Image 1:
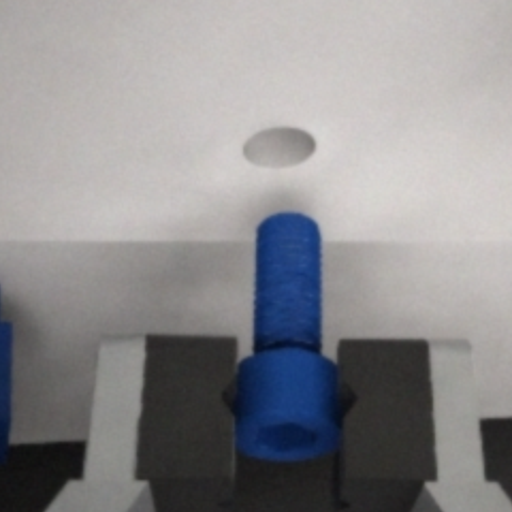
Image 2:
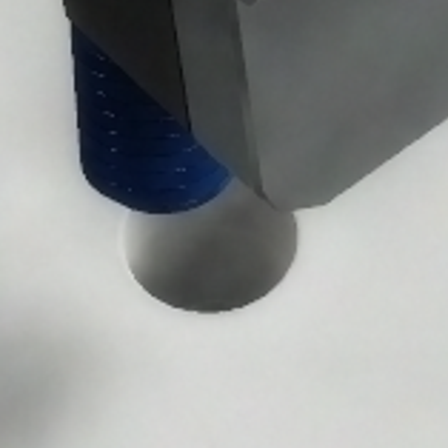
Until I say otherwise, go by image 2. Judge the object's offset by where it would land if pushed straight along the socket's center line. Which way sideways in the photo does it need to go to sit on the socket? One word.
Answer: right

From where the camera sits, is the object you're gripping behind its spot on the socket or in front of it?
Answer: In front

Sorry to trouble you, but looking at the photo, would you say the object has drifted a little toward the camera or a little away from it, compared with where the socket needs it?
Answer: toward

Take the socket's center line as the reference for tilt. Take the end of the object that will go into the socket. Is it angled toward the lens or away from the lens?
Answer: Toward the lens
